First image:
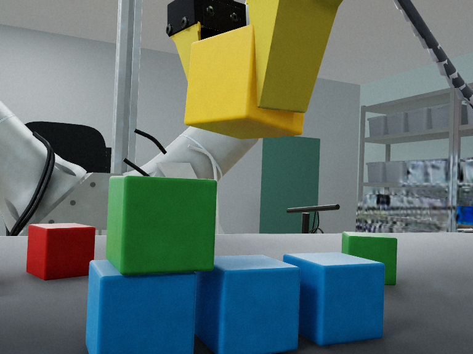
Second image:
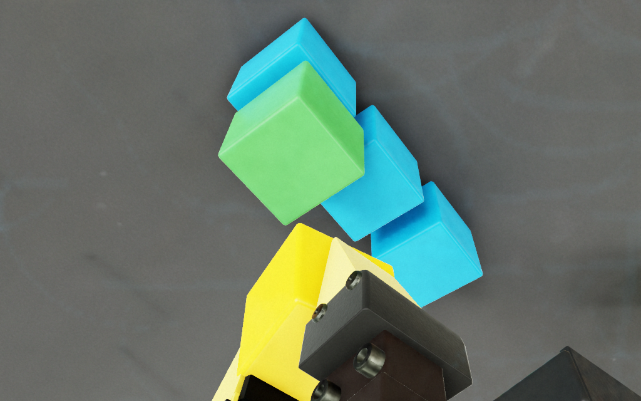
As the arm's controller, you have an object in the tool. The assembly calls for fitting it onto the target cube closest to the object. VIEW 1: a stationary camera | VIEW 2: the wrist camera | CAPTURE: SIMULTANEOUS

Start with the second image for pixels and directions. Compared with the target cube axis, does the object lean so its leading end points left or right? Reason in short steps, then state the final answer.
Leading end at [318, 280]
10 mm back along its center line: [319, 305]
If it were straight, that would be at [316, 304]
The difference has a component of 2.3 px right
At about 3.81 px/mm, that's 2.3 / 3.81 = 0.6 mm
Its tail end leans asin(0.6 / 10) = 3° that way, so its leading end points left
Answer: left
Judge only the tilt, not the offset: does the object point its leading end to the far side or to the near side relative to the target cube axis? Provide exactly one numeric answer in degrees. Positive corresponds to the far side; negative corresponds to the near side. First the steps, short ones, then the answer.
If it were straight, the object would be seen about 39° from end-on
It's seen about 41° from end-on
Its tail end leans 41 - 39 = 2° to the far side, so its leading end points to the near side
Answer: -2
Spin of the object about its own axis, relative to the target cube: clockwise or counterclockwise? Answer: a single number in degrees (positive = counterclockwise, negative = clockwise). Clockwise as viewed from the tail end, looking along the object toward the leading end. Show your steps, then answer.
Across its leading end, its midline runs from [270, 259] to [364, 300]
Matched to the target cube, that would run from [284, 246] to [350, 311]
So it's rolled about 22° counterclockwise
Answer: 22
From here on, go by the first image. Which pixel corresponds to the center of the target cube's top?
[245, 261]
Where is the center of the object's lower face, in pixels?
[243, 130]
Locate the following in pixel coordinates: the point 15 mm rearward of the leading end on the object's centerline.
[246, 88]
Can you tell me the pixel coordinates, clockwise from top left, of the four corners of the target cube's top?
[194, 256], [262, 254], [302, 267], [224, 270]
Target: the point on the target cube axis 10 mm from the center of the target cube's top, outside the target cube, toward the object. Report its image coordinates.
[246, 234]
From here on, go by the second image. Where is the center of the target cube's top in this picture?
[364, 193]
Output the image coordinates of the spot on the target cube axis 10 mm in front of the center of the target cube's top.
[364, 209]
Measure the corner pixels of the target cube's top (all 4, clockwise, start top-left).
[302, 185], [375, 137], [426, 202], [354, 244]
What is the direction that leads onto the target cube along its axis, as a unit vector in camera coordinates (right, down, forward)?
[0.05, -0.52, 0.85]
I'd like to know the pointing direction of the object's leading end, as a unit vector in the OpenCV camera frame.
[-0.01, -0.55, 0.84]
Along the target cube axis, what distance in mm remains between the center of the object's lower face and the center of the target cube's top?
47.7 mm
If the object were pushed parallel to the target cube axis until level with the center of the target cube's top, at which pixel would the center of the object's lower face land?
[325, 192]
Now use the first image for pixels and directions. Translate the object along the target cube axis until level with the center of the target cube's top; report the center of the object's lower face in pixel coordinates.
[237, 267]
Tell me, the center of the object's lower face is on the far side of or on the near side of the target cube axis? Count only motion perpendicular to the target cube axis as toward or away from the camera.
near side
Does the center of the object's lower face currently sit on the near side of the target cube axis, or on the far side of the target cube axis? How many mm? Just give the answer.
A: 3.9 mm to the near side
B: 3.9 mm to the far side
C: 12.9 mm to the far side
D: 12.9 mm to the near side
D
